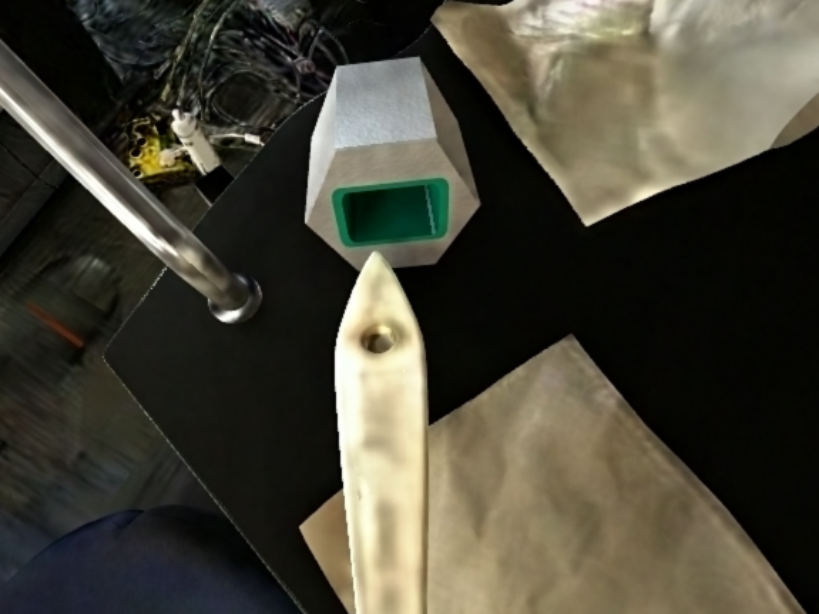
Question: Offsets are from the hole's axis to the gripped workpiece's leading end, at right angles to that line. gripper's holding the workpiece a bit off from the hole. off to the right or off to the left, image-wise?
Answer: to the left

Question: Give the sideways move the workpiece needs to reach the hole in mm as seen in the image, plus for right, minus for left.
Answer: +5.1 mm

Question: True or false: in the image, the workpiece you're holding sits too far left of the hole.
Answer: True

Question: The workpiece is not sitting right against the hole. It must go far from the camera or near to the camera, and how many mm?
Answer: Near to the camera, by 9.4 mm.

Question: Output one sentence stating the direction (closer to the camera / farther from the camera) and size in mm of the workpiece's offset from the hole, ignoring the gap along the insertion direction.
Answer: The workpiece is 9.4 mm farther from the camera.

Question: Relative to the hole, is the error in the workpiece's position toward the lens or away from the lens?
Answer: Away from the lens
